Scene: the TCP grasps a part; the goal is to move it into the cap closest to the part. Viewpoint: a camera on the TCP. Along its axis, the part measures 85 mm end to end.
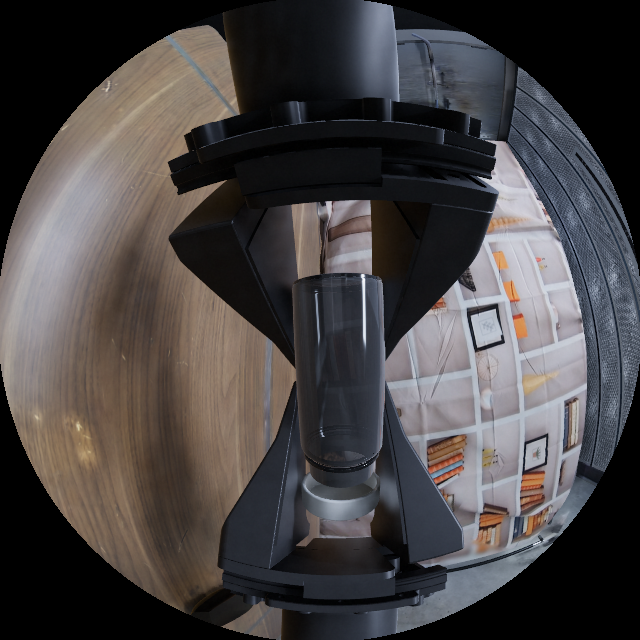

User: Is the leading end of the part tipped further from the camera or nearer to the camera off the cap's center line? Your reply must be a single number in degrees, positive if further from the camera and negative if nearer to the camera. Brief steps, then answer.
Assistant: If it were straight, the part would be seen about 63° from end-on
It's seen about 52° from end-on
Its tail end leans 63 - 52 = 11° nearer to the camera, so its leading end points further from the camera
Final answer: 11
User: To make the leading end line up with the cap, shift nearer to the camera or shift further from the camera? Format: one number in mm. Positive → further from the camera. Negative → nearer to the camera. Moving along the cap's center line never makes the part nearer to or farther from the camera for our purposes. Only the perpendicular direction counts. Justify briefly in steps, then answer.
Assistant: Leading end at [341, 467], cap at [340, 480]
Gap along the axis ≈ 3.7 mm
Pushed straight in, it lands at [341, 473]
Its miss has a component of 6.6 px further from the camera
Scale that way ≈ 0.99 px/mm
Offset = 6.6 / 0.99 = 6.7 mm
Final answer: -6.7
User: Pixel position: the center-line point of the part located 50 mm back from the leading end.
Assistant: [340, 368]
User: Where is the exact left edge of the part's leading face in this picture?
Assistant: [309, 467]
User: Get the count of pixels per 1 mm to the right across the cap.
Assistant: 2.2
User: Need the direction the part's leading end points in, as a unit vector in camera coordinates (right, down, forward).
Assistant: [0.04, 1.00, 0.00]
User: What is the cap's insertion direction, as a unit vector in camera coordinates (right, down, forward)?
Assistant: [0.02, 0.98, -0.19]
